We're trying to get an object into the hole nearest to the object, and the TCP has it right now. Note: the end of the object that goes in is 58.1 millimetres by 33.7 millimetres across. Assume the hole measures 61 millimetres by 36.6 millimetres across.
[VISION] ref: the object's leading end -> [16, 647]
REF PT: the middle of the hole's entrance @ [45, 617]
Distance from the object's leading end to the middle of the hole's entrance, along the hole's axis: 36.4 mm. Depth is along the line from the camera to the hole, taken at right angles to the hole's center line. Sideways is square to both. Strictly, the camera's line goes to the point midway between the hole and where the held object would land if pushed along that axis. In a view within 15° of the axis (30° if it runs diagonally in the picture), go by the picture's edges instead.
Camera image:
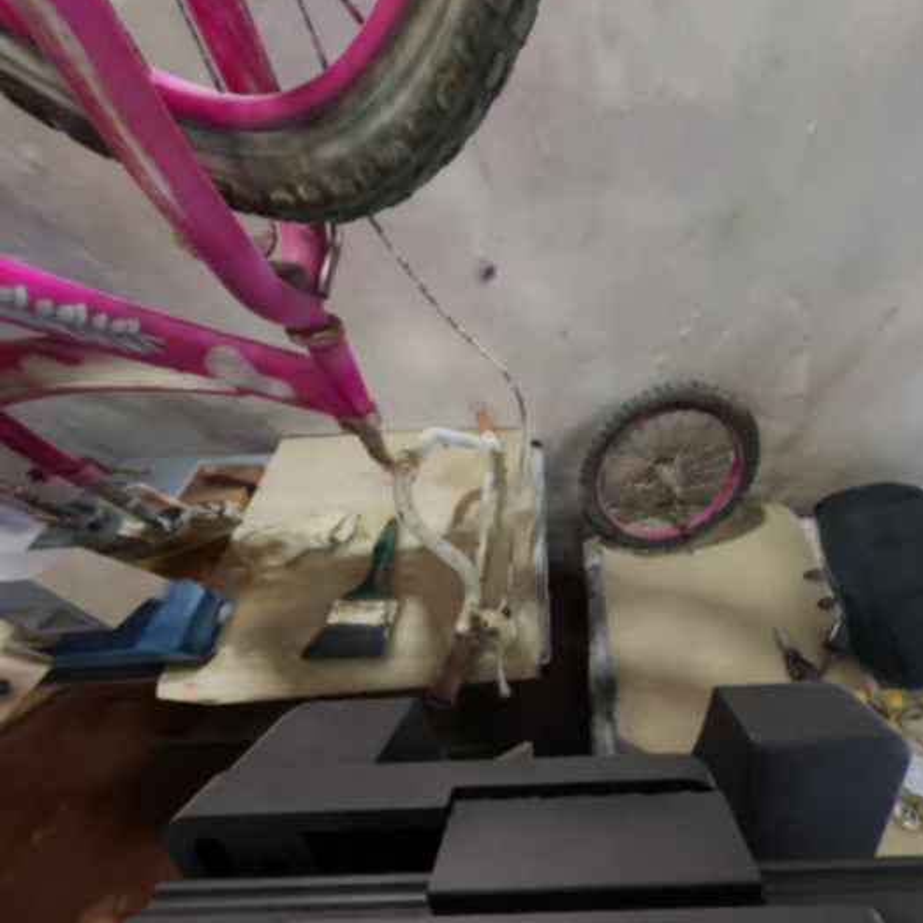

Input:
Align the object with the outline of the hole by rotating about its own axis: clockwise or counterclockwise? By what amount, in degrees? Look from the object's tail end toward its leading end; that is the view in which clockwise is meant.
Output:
clockwise, 6°
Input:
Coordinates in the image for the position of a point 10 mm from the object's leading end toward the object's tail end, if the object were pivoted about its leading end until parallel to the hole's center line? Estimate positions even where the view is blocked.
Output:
[4, 657]
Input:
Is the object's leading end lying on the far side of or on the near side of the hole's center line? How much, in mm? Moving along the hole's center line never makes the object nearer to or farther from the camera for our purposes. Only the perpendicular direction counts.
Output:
Unclear from this view: somewhere between 22.0 mm to the near side and 8.0 mm to the near side. I'd look again from closer, or from another side.
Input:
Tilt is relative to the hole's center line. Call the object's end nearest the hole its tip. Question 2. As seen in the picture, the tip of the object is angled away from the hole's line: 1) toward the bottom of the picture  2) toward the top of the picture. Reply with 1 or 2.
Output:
2
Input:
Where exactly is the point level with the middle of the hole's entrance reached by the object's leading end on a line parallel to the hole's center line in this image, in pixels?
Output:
[57, 616]
